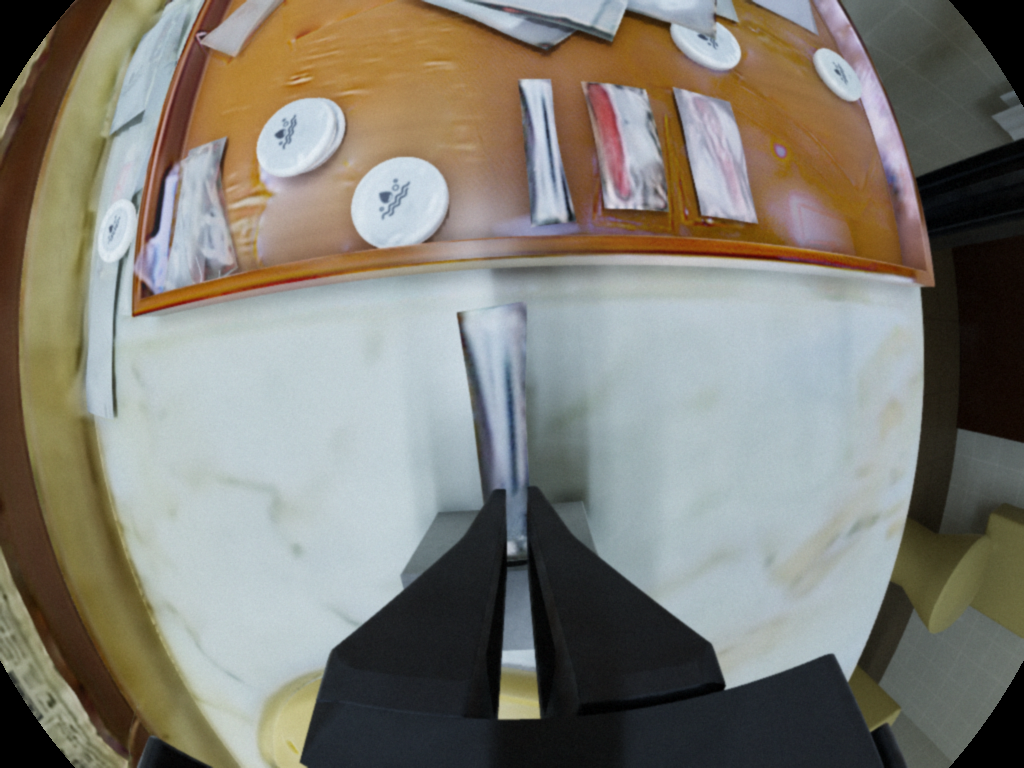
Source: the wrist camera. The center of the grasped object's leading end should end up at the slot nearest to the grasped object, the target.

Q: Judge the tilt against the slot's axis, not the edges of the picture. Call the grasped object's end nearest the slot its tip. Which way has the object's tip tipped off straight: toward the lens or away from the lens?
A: Away from the lens, by 15°.
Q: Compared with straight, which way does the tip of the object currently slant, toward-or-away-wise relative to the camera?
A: Away from the camera
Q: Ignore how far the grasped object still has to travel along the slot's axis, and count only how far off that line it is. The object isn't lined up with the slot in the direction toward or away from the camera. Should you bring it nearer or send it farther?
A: Farther
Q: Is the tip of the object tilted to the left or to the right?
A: The tip is tilted to the left.
